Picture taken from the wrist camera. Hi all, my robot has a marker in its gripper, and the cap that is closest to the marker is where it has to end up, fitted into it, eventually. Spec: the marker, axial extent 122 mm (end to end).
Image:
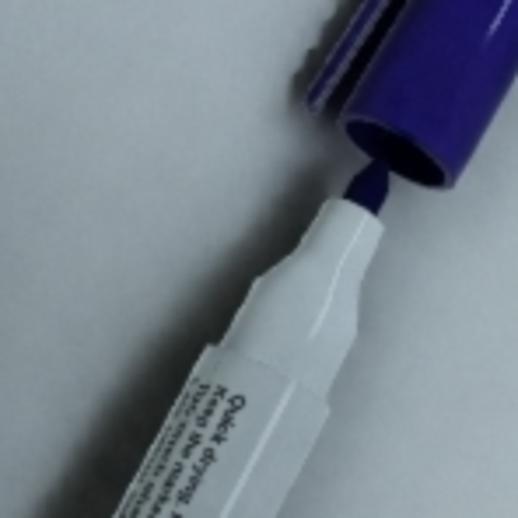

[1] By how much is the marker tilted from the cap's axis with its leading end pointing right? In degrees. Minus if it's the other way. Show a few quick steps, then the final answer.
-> Leading end at x=384, y=160
30 mm back along its center line: x=261, y=391
If it were straight, that would be at x=251, y=389
The difference has a component of 10.2 px right
At about 9.27 px/mm, that's 10.2 / 9.27 = 1.1 mm
Its back end leans asin(1.1 / 30) = 2° that way, so its leading end points left
Final answer: -2

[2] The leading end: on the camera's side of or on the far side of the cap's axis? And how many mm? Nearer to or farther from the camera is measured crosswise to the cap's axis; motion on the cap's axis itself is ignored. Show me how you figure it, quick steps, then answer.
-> Leading end at x=384, y=160, cap at x=395, y=154
Gap along the axis ≈ 2.0 mm
Pushed straight in, it lands at x=392, y=145
Its miss has a component of 5.8 px towards the camera
Scale that way ≈ 2.75 px/mm
Offset = 5.8 / 2.75 = 2.1 mm
Final answer: 2.1 mm to the camera's side

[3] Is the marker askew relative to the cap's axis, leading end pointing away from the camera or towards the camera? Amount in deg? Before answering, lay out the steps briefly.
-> If it were straight, the marker would be seen about 73° from end-on
It's seen about 68° from end-on
Its back end leans 73 - 68 = 5° towards the camera, so its leading end points away from the camera
Final answer: 5 degrees away

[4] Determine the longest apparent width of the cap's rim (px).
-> 115

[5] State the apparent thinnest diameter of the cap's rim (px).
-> 36

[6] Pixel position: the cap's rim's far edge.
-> x=387, y=168

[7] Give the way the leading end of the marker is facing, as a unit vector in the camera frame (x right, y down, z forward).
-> [0.44, -0.87, 0.22]

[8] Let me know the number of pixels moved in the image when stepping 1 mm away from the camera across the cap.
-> 2.7

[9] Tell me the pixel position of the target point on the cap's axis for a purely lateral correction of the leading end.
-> x=387, y=168

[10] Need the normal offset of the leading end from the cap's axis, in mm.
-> 2.2
